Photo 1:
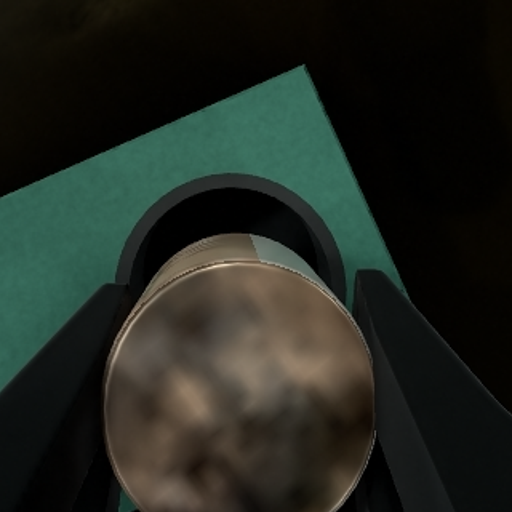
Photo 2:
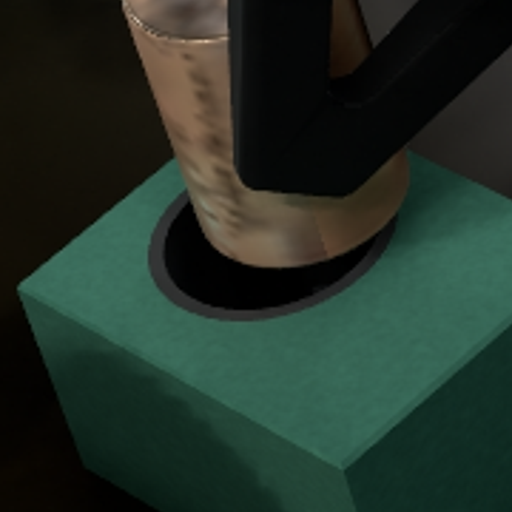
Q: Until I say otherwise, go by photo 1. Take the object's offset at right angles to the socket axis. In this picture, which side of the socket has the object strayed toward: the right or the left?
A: It has strayed toward the right.

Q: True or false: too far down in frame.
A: True

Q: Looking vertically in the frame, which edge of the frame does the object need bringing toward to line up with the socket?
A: The top edge

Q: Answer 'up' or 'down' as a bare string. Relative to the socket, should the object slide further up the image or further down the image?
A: up
